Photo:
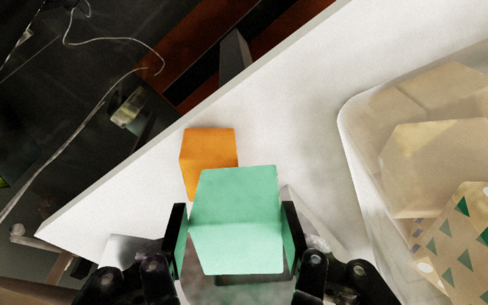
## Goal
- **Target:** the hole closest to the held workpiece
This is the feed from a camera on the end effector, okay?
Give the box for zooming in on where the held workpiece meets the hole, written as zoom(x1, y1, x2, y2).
zoom(160, 125, 340, 305)
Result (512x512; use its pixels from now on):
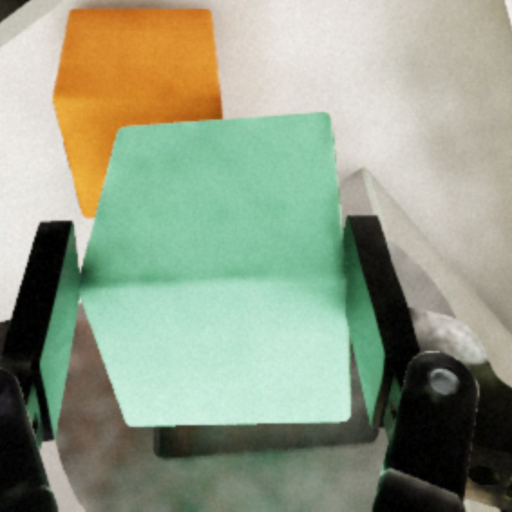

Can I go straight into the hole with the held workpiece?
No. Swing the held workpiece's rear end 4° right, pivoting on its leading end. Turn it 5° counterclockwise, as seen from its rear end. Move the held workpiece 0.50 cm right and 0.49 cm farther from the camera. Then push it straight in.

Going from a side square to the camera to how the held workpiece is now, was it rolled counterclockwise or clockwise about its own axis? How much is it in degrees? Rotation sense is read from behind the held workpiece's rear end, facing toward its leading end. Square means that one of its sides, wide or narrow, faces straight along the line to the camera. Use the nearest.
Clockwise, 14°

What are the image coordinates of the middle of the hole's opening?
(259, 354)

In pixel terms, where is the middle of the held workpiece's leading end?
(240, 334)

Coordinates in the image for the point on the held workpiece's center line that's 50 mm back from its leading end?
(213, 218)

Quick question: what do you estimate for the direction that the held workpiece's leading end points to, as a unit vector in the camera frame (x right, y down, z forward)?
[0.14, 0.79, 0.60]

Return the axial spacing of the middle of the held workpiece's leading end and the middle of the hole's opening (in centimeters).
1.93 cm

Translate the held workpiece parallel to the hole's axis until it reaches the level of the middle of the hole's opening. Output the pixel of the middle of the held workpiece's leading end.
(244, 370)

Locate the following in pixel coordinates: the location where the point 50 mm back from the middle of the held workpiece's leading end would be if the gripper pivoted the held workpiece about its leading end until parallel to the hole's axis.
(227, 218)

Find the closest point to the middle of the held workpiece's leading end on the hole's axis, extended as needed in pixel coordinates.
(256, 317)
